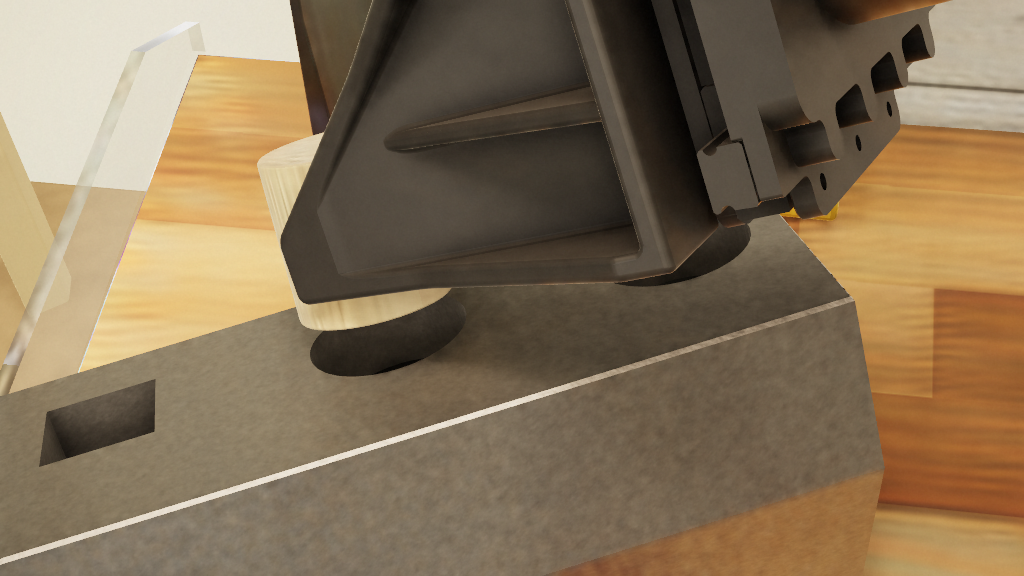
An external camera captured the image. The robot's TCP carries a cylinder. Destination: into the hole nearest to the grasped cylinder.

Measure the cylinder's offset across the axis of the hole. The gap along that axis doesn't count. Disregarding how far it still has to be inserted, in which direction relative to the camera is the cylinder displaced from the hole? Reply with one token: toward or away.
away
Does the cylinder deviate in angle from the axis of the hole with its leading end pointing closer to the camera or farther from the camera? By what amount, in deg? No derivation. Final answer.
10° closer
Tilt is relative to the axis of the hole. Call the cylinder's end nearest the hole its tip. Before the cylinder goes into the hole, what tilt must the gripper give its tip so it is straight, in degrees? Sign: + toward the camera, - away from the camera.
-10°
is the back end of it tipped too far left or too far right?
right
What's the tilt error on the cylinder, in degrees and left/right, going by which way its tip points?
3° left
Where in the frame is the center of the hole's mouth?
[388, 333]
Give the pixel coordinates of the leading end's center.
[377, 302]
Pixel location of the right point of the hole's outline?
[465, 309]
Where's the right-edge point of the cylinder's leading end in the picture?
[453, 282]
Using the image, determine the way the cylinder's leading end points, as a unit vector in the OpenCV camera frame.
[0.23, 0.94, 0.27]
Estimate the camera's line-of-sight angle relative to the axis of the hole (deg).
64
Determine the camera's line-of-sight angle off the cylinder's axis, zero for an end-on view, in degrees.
75
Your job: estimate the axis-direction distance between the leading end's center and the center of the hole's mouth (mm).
5
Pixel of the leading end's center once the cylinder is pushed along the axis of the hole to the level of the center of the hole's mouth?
[385, 329]
